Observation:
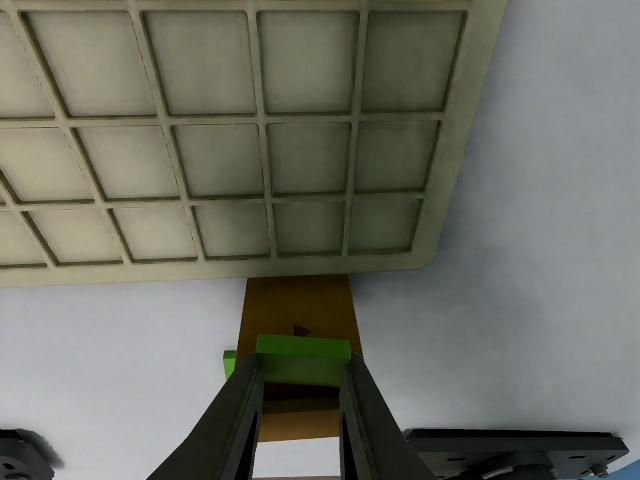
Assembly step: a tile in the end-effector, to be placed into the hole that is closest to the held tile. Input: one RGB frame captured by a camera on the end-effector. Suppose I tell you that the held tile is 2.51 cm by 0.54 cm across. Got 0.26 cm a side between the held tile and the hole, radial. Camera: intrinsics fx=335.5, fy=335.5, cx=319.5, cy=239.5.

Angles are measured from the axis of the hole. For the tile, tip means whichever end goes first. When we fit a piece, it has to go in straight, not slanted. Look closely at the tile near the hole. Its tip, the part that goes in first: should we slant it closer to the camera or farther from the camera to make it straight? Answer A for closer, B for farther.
A
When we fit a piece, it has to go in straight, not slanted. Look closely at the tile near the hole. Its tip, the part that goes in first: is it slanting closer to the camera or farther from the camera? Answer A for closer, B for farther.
B
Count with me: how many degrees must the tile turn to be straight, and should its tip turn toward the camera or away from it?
13 degrees, toward the camera.
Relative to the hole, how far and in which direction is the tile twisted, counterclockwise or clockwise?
It's twisted 6° clockwise.
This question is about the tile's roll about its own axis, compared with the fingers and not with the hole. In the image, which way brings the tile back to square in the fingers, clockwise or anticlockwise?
anticlockwise
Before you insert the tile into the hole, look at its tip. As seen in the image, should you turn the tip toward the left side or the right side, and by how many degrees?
The right side, 2 degrees
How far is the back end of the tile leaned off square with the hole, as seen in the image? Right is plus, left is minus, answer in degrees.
2°
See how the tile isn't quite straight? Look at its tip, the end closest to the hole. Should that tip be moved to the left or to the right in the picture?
Right
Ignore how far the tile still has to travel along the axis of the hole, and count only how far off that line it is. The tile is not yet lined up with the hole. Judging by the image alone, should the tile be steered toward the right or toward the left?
Toward the left
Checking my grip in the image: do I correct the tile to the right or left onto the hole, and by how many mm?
Left, 0.6 mm
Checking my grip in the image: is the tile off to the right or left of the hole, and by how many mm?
Right, 0.6 mm
